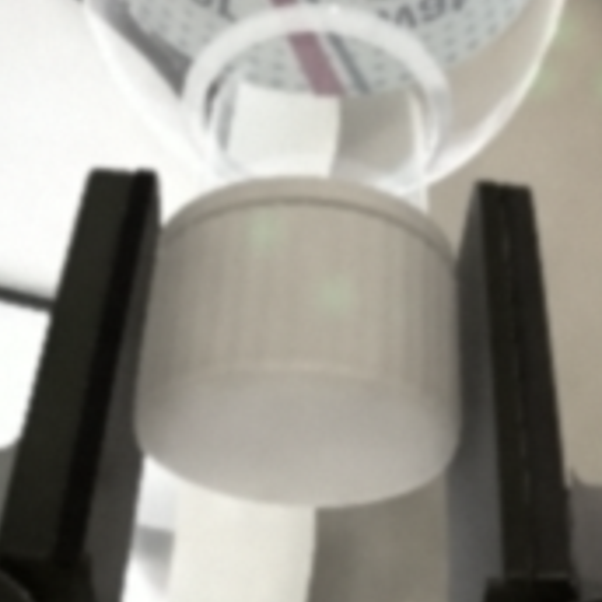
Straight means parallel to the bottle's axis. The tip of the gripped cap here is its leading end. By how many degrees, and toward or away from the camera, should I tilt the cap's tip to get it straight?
5 degrees, away from the camera.
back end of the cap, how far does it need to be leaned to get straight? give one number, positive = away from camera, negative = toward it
-5°
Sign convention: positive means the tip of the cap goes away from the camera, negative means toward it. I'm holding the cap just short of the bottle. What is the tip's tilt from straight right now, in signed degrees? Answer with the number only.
-5
